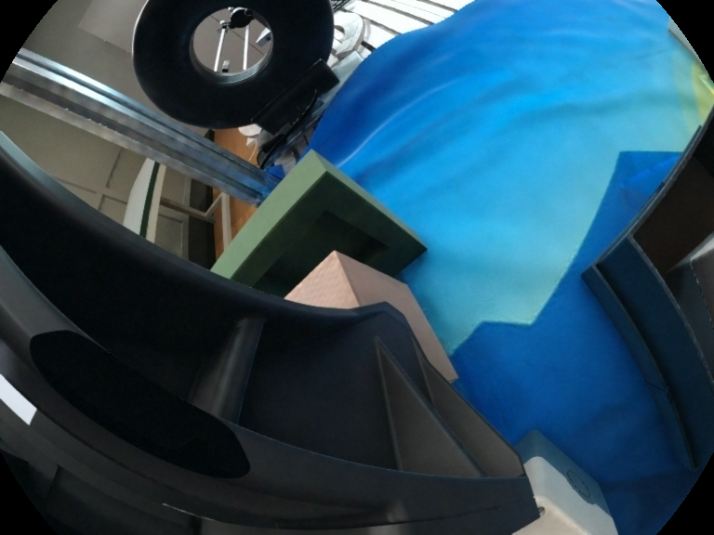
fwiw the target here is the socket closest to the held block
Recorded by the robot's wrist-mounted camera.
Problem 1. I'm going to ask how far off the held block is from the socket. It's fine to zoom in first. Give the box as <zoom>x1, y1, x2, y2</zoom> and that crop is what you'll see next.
<zoom>200, 130, 450, 380</zoom>
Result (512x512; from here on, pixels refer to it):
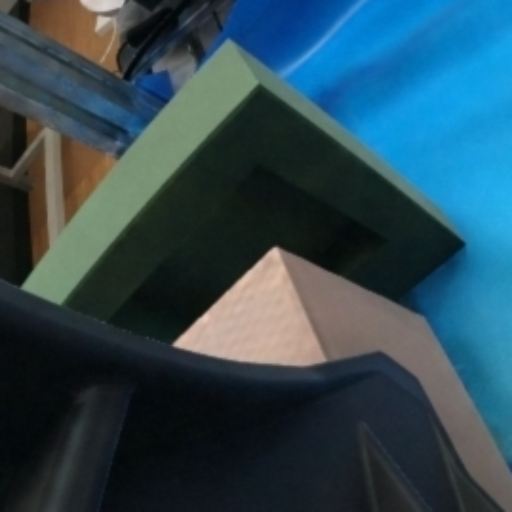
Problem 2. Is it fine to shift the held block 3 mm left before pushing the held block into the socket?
Not yet. That move goes the wrong way. Tilt the held block's back end 3.9 degrees right and 5.3 degrees away from the camera, pivoting on its leading end. Move the held block 3 mm right. Then slide it straight in.
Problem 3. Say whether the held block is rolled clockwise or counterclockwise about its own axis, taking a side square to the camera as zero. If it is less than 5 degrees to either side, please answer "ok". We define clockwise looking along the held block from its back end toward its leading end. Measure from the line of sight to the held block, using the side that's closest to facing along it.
counterclockwise
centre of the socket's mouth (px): (254, 280)
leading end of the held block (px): (278, 357)
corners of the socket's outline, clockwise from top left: (257, 163), (389, 240), (254, 354), (101, 326)
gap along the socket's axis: 23 mm
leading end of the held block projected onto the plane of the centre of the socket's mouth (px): (244, 286)
